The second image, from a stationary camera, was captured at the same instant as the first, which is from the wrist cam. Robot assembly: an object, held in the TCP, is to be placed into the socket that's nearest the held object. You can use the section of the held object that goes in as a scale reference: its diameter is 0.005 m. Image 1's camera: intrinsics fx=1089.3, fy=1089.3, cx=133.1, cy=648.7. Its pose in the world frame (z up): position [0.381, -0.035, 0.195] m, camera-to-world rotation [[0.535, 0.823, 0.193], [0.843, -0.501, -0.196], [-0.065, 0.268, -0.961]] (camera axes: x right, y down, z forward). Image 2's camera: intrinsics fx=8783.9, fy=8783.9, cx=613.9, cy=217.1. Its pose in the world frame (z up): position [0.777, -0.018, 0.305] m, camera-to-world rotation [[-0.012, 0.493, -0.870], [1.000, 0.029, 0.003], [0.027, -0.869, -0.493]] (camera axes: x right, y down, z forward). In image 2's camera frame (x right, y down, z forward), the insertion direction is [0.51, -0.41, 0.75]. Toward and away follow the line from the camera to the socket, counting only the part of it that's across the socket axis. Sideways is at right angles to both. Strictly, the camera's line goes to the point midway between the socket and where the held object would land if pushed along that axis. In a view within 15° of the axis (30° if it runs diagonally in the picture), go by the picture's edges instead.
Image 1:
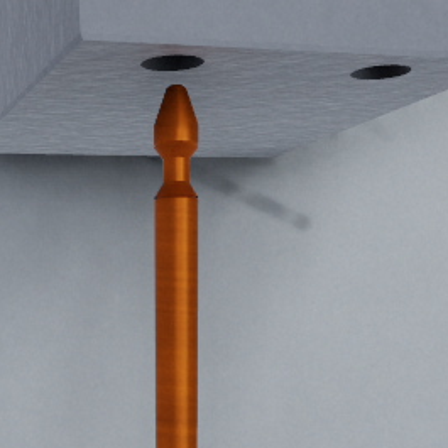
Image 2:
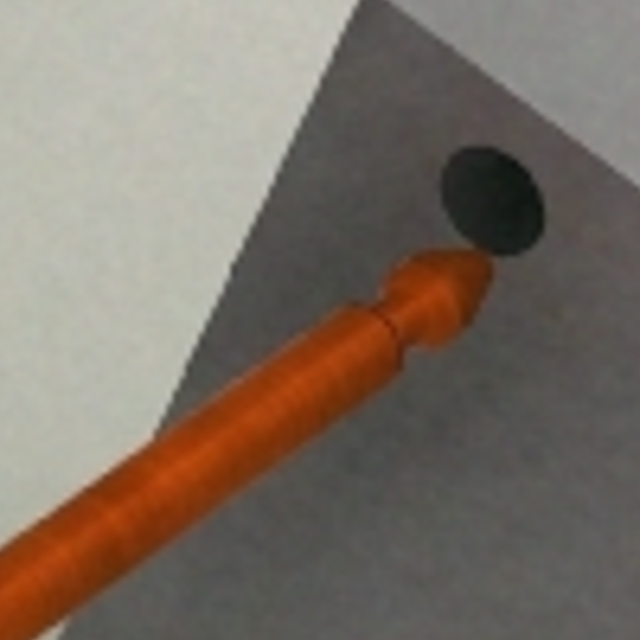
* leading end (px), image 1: (176, 85)
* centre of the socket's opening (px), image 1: (172, 63)
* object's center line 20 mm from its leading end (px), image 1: (176, 277)
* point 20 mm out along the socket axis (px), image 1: (177, 261)
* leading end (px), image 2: (480, 263)
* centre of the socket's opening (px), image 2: (492, 200)
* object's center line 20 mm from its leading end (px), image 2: (276, 408)
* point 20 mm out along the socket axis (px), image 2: (297, 353)
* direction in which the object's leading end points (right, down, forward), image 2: [0.53, -0.39, 0.75]
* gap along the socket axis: 2 mm
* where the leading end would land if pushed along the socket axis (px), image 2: (495, 251)
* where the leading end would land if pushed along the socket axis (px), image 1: (175, 70)

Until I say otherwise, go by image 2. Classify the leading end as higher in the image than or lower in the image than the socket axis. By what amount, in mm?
2 mm lower

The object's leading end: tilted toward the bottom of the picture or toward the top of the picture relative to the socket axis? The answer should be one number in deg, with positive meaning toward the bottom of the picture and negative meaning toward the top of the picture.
2

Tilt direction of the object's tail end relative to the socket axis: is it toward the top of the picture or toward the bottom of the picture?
up

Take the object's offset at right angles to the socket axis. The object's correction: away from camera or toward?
Toward the camera.

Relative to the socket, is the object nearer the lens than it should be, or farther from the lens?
Farther

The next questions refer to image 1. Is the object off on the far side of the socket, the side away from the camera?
Yes

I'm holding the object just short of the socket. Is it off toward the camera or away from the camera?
It's off away from the camera.
